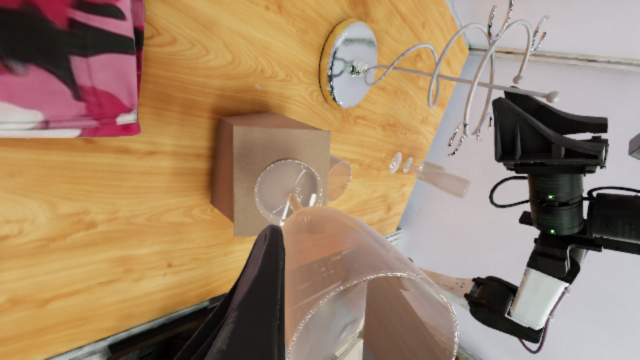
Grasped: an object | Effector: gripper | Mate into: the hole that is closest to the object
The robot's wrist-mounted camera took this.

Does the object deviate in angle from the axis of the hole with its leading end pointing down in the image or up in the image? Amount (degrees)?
1° down

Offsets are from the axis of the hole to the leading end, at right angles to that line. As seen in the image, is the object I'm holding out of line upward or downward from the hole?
upward

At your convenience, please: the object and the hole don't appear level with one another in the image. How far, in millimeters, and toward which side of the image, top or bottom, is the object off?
Toward the top, 3.8 mm
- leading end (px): [289, 193]
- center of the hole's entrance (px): [287, 188]
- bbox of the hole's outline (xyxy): [256, 158, 317, 217]
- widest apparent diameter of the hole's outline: 61 px
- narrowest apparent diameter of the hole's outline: 59 px
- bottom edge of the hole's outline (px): [288, 217]
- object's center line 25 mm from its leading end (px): [292, 199]
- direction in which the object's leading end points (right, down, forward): [-0.22, -0.17, 0.96]

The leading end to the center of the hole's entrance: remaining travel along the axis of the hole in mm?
Can't tell exactly from nearly end-on: about 16 to 49 mm. A look from the side would help.
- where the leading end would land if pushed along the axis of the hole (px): [285, 185]
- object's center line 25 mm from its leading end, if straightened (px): [292, 199]
